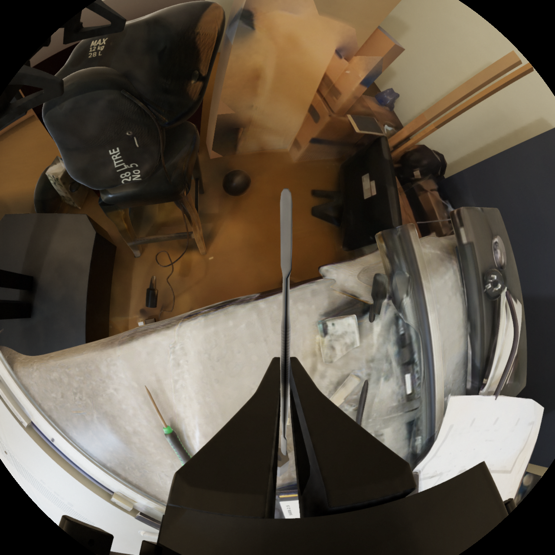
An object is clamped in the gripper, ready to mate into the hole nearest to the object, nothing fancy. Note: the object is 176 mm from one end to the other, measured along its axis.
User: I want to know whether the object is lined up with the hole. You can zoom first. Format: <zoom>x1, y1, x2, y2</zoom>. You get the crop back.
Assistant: <zoom>240, 400, 340, 500</zoom>
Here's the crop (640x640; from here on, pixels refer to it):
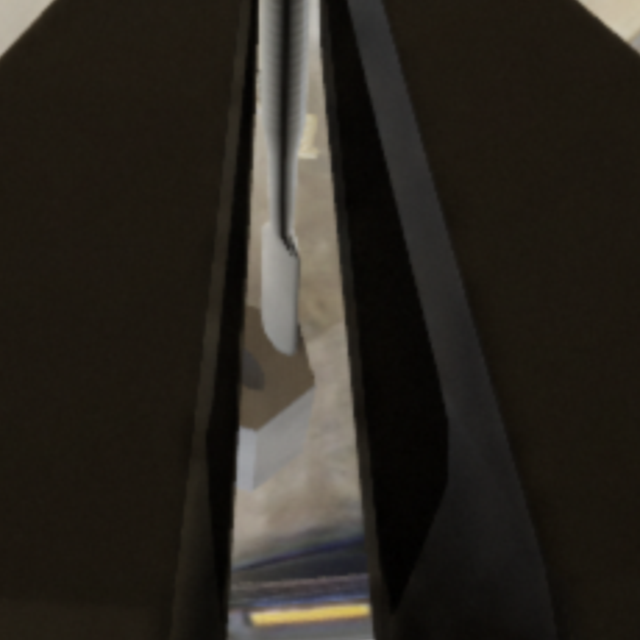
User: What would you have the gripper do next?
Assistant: Swing the object's tail end 8° closer to the camera, pivoting on its leading end. Shift the object 4 mm left and 2 mm closer to the camera. Then push it straight in.
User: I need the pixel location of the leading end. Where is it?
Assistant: [278, 347]
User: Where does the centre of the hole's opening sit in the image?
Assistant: [240, 363]
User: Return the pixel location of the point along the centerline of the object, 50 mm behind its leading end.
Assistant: [282, 140]
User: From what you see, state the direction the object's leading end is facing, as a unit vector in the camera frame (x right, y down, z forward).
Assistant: [0.01, 0.93, 0.36]
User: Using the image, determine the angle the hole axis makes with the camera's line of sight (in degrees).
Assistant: 16°
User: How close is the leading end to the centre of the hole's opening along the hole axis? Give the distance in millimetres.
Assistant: 2 mm
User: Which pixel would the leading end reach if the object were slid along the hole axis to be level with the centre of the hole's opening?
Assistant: [278, 352]
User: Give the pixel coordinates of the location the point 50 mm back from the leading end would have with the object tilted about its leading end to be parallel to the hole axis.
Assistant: [293, 200]
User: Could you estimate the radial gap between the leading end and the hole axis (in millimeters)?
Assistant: 5 mm
